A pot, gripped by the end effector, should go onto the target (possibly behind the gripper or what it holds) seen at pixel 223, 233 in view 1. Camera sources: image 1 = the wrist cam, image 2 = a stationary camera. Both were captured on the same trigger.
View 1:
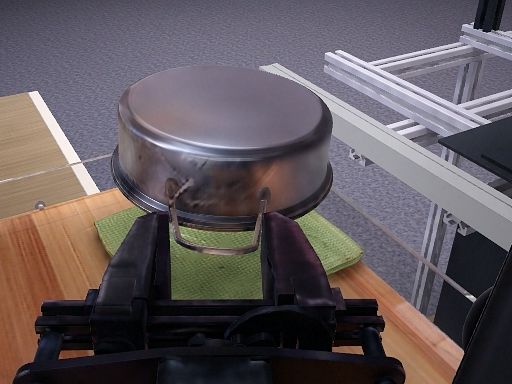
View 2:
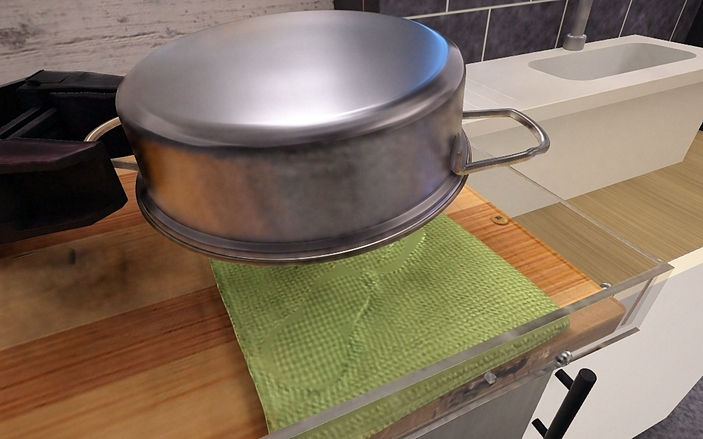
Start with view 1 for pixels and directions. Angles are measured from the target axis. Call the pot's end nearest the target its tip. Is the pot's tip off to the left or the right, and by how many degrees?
The left, 5°
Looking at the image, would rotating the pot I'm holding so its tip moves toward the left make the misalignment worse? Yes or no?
Yes
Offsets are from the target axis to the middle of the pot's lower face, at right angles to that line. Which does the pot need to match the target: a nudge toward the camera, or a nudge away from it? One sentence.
It needs a nudge away from the camera.
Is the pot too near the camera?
Yes
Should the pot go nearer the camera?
No
